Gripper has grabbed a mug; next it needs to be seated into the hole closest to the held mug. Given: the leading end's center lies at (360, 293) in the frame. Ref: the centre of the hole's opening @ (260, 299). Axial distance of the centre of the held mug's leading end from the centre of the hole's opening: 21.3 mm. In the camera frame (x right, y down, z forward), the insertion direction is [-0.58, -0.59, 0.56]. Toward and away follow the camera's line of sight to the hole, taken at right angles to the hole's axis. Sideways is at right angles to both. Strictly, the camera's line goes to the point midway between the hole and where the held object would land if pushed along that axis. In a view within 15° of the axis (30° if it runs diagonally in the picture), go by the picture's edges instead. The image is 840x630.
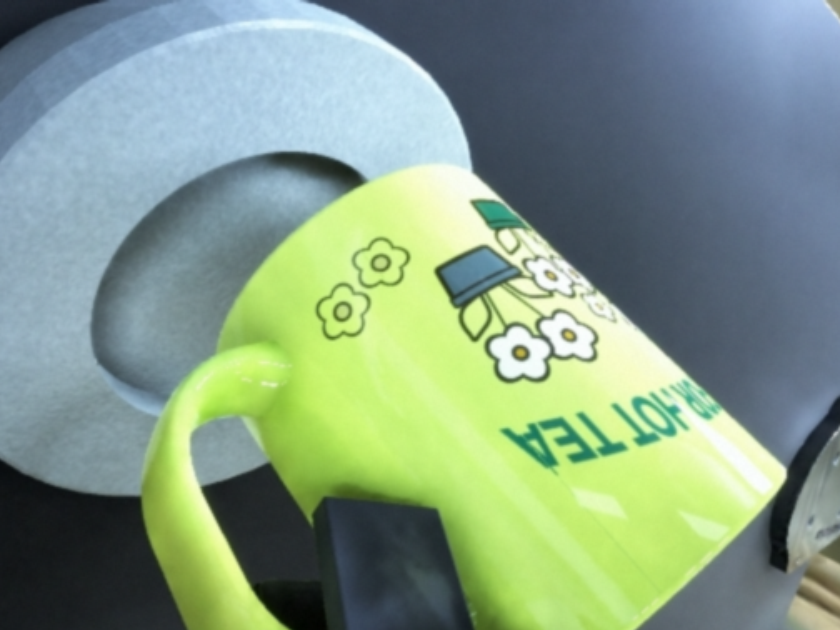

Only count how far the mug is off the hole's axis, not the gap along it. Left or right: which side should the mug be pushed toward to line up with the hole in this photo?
left
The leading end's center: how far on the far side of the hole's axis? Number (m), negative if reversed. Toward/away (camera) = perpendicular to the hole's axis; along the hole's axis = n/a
-0.0003
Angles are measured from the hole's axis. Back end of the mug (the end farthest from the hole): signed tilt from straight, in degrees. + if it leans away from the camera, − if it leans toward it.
12°
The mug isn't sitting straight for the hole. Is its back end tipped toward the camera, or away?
Away
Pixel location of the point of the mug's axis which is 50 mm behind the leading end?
(485, 441)
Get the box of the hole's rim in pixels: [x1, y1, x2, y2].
[90, 152, 393, 420]
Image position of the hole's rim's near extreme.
(162, 199)
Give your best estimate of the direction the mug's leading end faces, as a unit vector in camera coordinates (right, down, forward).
[-0.61, -0.70, 0.38]
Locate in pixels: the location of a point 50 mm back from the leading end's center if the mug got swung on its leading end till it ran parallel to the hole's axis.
(483, 424)
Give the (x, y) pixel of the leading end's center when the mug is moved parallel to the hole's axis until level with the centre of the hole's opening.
(319, 249)
